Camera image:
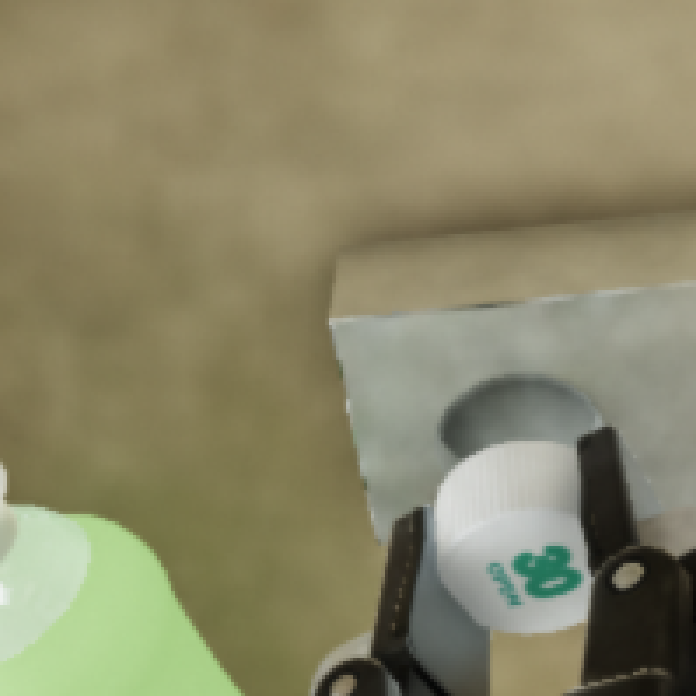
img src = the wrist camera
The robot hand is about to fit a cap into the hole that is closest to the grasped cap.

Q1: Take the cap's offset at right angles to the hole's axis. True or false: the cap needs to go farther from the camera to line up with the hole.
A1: True
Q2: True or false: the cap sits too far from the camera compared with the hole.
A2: False
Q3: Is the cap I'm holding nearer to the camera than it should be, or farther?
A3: It's nearer than it should be.
